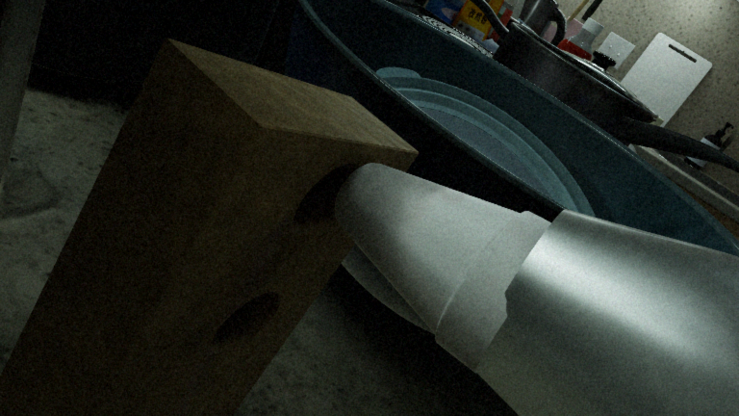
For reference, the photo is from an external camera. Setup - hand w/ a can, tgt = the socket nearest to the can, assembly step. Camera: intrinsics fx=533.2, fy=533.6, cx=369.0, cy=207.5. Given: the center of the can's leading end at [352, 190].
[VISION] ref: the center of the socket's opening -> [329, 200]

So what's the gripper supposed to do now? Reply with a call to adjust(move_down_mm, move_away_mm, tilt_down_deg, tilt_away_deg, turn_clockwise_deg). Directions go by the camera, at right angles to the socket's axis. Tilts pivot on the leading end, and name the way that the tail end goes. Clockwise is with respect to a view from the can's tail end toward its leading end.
adjust(5.5, 0.1, 9, 3, 0)
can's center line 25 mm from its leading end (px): [436, 243]
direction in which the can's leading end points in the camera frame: [-0.78, -0.49, 0.40]
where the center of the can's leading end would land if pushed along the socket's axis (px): [344, 183]
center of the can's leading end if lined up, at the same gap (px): [336, 207]
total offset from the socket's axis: 5.5 mm
